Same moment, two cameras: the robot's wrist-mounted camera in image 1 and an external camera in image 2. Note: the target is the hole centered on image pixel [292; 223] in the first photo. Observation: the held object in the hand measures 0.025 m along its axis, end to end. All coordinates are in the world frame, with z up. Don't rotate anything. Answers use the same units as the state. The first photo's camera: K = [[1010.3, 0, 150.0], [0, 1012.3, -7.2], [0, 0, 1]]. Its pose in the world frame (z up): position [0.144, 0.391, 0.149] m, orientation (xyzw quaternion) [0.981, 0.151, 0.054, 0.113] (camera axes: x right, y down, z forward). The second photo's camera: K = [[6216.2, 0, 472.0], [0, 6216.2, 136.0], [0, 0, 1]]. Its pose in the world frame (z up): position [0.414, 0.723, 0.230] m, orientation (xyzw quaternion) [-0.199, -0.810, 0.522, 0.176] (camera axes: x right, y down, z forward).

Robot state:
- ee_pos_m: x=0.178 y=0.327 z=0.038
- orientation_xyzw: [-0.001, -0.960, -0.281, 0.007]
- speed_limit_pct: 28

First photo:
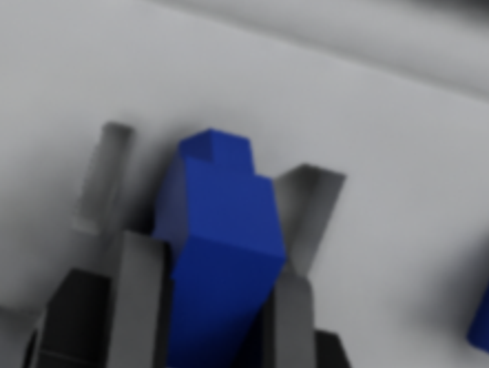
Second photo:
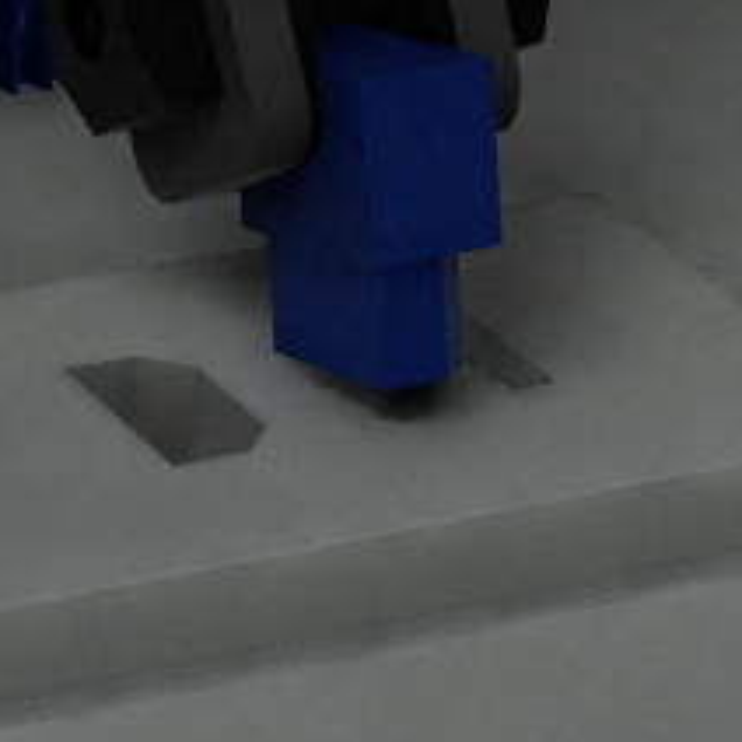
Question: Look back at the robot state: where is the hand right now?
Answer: x=0.178 y=0.327 z=0.038
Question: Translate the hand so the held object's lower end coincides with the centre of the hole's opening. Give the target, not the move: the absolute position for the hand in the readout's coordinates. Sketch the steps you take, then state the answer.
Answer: Now at x=0.178 y=0.327 z=0.038
Move by x=0.016 y=-0.004 z=-0.003
x: 0.178 + 0.016 = 0.194
y: 0.327 - 0.004 = 0.323
z: 0.038 - 0.003 = 0.035
Answer: x=0.194 y=0.323 z=0.035
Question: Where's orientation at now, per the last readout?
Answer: [-0.001, -0.960, -0.281, 0.007]
